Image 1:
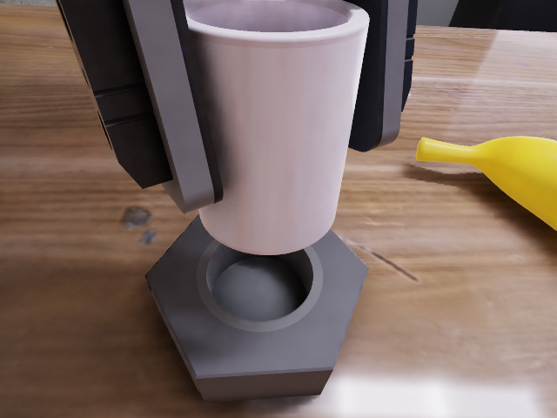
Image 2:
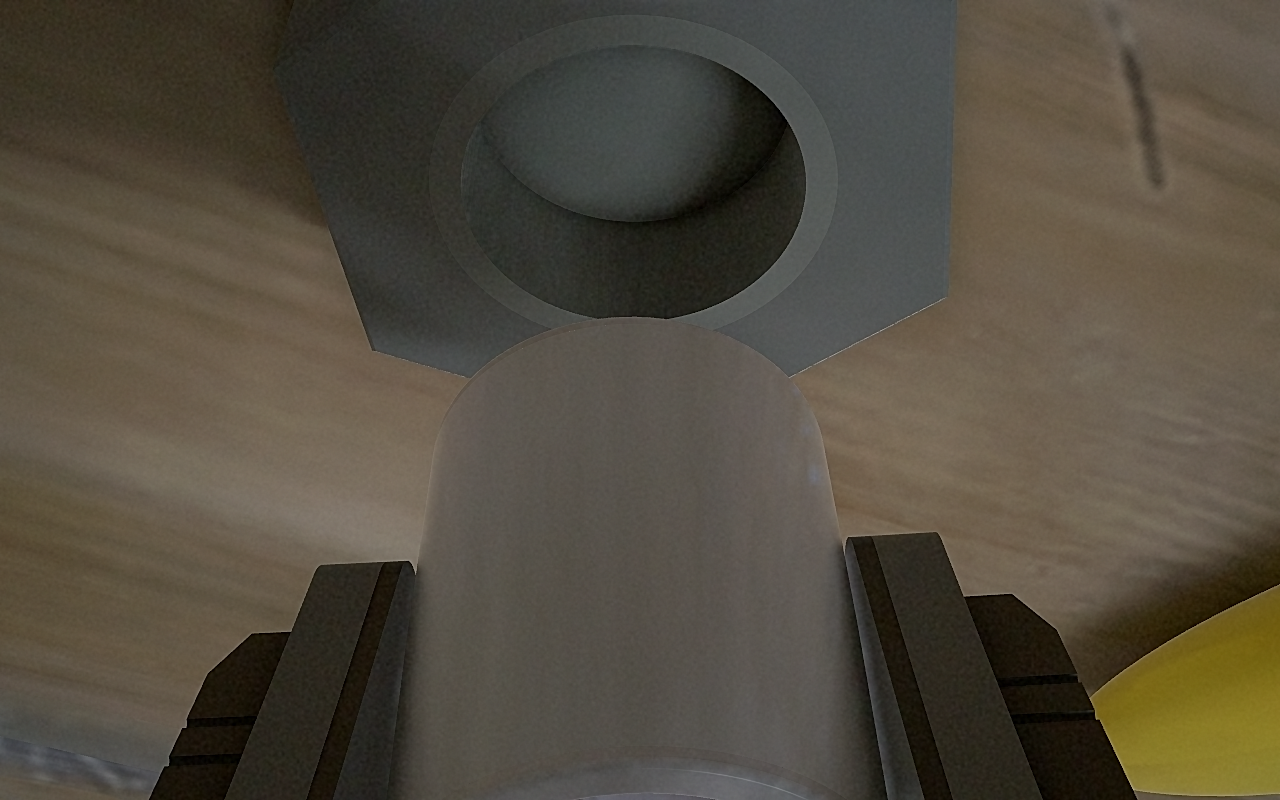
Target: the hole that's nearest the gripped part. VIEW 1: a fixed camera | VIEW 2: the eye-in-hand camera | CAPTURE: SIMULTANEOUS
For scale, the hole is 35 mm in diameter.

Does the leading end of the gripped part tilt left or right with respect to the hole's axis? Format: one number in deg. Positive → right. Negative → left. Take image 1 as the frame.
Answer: 2
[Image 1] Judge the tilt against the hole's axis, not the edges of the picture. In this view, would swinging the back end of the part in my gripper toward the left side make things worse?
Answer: Yes
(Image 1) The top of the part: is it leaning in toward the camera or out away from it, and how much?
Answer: Out away from the camera, 6 degrees
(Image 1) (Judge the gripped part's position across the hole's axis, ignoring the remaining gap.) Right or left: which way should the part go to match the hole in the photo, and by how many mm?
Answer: Left, 1.2 mm
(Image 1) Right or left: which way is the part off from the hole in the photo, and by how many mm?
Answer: Right, 1.2 mm
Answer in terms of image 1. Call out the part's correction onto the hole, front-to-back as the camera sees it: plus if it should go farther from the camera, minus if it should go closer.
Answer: +3.0 mm
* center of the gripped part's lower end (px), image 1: (267, 205)
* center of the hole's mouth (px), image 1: (260, 270)
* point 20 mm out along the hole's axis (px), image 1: (261, 232)
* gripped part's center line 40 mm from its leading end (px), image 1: (269, 33)
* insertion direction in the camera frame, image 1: [-0.06, 0.68, 0.73]
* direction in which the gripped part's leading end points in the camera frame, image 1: [-0.02, 0.76, 0.65]
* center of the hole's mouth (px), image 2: (633, 194)
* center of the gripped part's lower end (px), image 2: (629, 472)
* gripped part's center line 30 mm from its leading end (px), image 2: (635, 754)
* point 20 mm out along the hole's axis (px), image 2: (632, 329)
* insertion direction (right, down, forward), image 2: [0.00, -0.72, 0.70]
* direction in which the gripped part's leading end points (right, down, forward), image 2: [-0.02, -0.63, 0.78]
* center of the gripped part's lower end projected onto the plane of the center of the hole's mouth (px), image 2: (630, 219)
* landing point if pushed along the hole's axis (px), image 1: (263, 278)
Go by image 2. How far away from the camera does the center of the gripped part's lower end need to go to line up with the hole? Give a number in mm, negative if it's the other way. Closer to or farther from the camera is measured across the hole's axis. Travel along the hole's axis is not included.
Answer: -3.2
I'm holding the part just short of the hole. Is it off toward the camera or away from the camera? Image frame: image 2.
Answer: It's off away from the camera.
